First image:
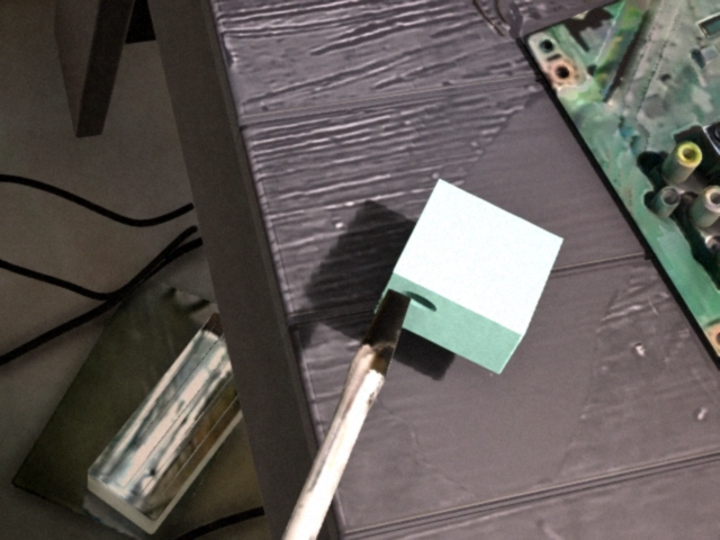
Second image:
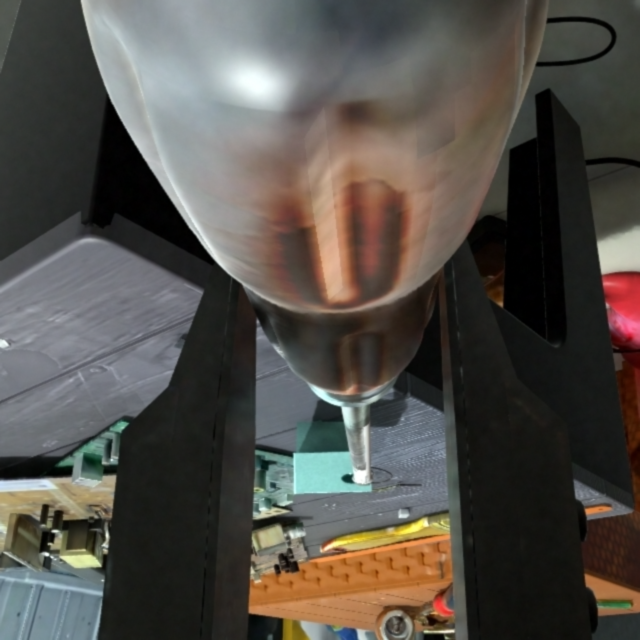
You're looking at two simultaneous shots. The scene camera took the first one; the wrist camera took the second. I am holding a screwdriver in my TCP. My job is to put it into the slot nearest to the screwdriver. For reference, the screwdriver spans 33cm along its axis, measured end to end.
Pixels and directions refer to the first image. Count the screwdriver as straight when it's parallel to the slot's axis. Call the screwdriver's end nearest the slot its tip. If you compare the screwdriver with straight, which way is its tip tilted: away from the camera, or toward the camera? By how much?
Toward the camera, 6 degrees

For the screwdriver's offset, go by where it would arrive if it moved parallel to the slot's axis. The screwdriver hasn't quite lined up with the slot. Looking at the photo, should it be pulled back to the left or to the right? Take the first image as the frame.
It should be pulled back to the right.

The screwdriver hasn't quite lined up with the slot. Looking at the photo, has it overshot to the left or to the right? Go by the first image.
It has overshot to the left.

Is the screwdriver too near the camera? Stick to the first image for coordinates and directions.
Yes

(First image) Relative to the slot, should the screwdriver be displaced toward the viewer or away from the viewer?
Away from the viewer

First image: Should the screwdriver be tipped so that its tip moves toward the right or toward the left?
Its tip should move toward the right.

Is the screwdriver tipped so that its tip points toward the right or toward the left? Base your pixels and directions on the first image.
Its tip points toward the left.
